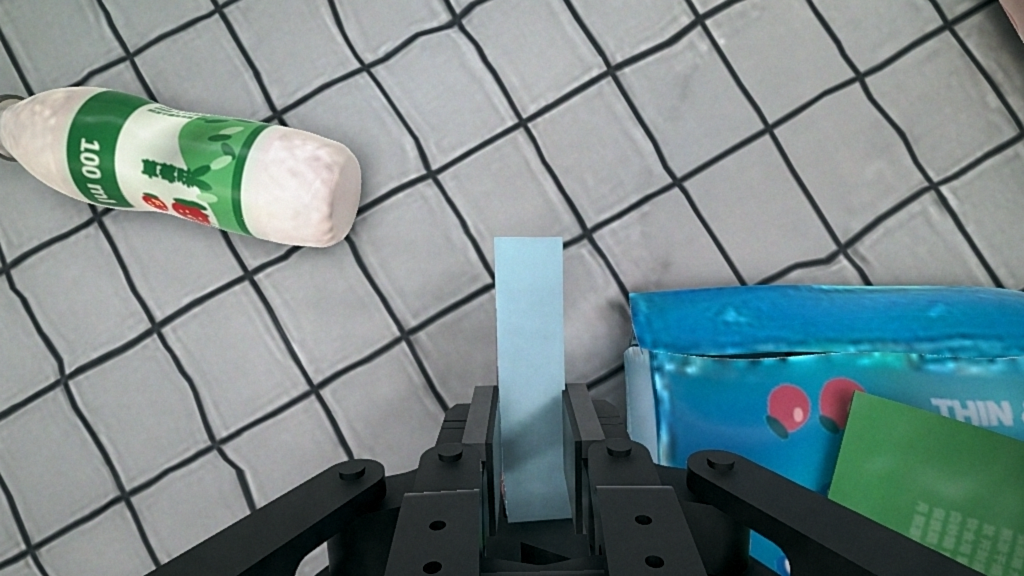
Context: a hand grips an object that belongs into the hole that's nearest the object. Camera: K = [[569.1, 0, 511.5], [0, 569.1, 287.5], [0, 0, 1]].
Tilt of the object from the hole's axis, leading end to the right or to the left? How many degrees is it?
1 degree left
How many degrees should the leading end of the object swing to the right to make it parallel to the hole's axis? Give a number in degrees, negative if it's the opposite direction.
+1
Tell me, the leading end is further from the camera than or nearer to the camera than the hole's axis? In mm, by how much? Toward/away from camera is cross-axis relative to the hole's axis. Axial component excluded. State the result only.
4.3 mm nearer
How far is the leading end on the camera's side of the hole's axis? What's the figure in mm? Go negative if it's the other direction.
+4.3
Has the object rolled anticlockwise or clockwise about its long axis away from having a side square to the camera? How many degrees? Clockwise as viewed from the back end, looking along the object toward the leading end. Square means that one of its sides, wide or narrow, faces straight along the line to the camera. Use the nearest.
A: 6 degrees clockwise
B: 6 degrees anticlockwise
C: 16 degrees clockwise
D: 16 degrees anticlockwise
B
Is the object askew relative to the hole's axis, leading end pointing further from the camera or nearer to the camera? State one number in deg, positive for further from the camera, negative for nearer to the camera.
+1
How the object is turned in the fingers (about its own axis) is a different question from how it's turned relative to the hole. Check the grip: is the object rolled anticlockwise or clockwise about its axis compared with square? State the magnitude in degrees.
5 degrees anticlockwise
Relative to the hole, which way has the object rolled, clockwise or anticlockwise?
Anticlockwise
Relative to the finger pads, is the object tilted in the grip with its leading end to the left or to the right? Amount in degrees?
0 degrees
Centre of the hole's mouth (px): (535, 500)
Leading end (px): (535, 504)
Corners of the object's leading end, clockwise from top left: (501, 491), (561, 487), (571, 517), (505, 522)
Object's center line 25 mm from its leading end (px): (533, 421)
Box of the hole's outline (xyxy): [500, 484, 571, 517]
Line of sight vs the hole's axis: 59 degrees
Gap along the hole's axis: 1.4 mm
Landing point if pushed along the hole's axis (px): (535, 508)
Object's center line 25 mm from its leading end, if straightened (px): (531, 420)
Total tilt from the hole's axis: 1 degree
